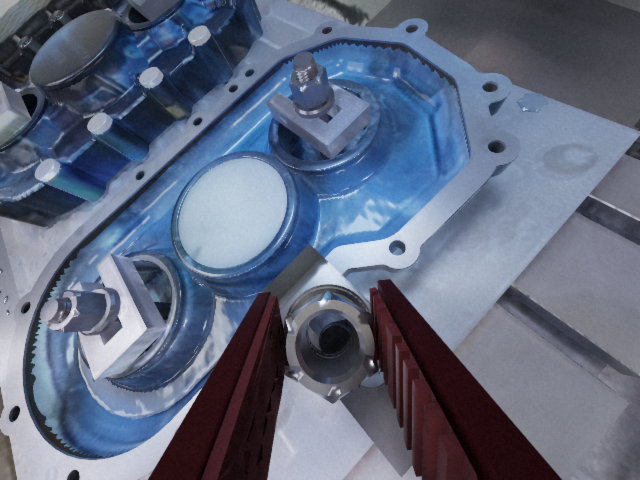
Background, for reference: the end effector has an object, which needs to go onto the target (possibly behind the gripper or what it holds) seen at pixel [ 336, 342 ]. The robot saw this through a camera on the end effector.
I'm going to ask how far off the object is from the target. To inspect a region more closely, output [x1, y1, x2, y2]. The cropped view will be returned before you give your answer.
[260, 270, 400, 410]
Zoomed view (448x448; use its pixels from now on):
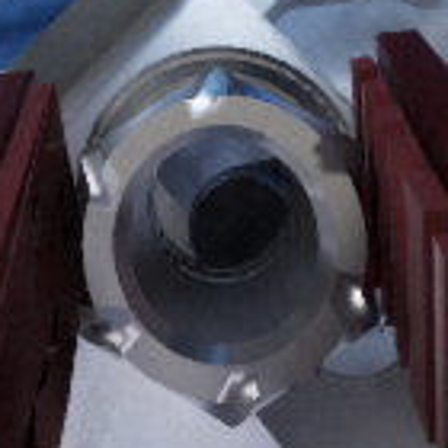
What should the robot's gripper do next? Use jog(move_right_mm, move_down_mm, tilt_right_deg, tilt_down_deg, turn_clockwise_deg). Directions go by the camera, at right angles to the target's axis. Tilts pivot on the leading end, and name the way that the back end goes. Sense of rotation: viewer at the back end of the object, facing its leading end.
jog(1.4, 5.0, -11, -5, 0)
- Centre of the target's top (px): (243, 233)
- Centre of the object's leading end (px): (221, 191)
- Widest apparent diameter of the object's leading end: 305 px
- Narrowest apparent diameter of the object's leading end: 284 px
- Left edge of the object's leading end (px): (79, 193)
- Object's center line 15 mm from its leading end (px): (222, 216)
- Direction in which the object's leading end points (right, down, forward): [0.03, 0.23, 0.97]
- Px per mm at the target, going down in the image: 9.2
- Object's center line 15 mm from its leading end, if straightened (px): (192, 201)
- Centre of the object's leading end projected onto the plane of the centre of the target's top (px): (231, 187)
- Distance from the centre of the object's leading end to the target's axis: 5 mm
